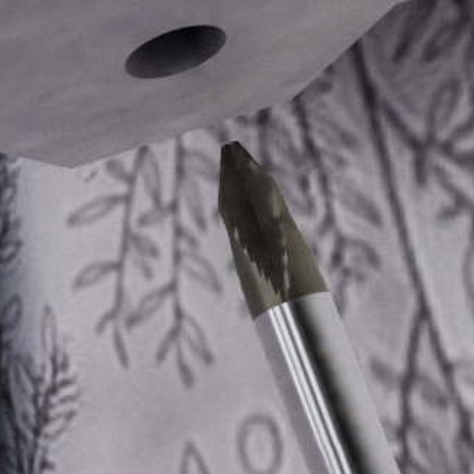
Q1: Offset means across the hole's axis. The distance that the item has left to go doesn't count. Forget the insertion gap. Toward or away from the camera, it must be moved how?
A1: Toward the camera

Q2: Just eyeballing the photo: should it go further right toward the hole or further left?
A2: It should go further left.

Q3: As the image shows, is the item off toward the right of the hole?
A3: Yes
